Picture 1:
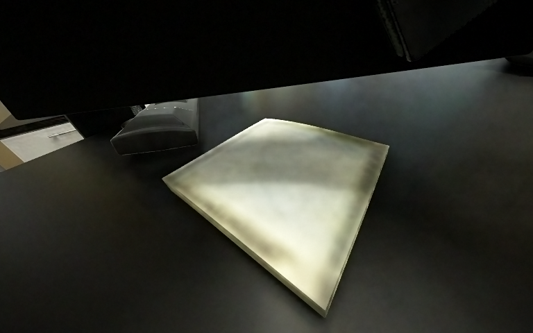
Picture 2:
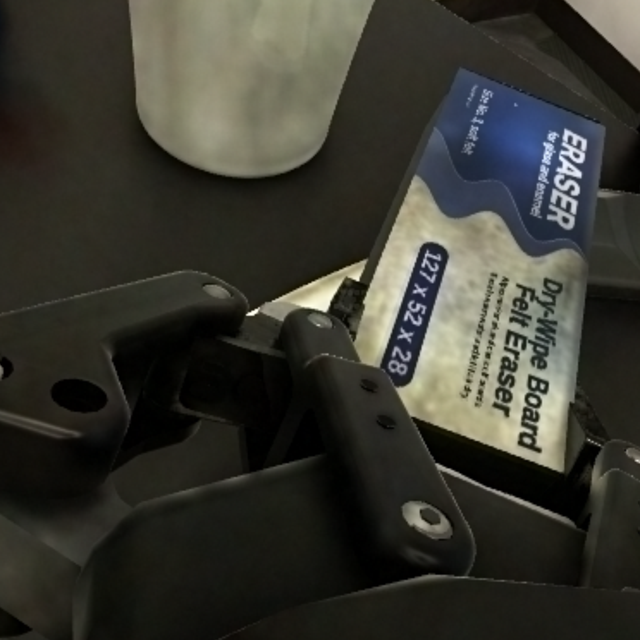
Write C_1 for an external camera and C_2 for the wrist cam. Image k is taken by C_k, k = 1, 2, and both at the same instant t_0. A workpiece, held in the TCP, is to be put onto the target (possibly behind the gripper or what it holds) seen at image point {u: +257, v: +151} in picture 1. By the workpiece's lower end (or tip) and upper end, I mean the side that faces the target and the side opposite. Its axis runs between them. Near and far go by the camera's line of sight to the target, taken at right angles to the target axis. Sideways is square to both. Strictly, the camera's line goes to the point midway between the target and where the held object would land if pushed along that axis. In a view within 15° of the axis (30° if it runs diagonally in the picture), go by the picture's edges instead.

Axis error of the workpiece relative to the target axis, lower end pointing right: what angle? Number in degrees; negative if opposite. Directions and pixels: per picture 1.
0

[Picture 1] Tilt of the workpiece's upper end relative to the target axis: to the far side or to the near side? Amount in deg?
Near side, 1°

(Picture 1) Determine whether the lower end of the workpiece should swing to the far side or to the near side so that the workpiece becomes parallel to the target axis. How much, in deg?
Near side, 1°

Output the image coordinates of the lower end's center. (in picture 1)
[242, 76]

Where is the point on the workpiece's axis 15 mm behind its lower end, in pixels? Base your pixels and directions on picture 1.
[232, 24]

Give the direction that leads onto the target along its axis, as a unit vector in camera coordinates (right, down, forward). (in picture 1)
[0.13, 0.80, 0.58]

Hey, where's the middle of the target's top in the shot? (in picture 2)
[423, 344]

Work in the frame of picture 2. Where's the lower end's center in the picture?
[457, 285]

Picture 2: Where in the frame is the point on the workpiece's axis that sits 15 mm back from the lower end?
[475, 254]

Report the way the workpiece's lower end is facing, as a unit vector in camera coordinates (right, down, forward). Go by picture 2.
[-0.29, 0.62, 0.73]

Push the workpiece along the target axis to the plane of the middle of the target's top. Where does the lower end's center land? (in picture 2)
[423, 343]

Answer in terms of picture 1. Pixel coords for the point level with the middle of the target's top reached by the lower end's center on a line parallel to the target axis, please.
[256, 151]

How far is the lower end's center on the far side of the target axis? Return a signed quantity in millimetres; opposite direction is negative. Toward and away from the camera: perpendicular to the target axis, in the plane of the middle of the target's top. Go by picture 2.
0.4
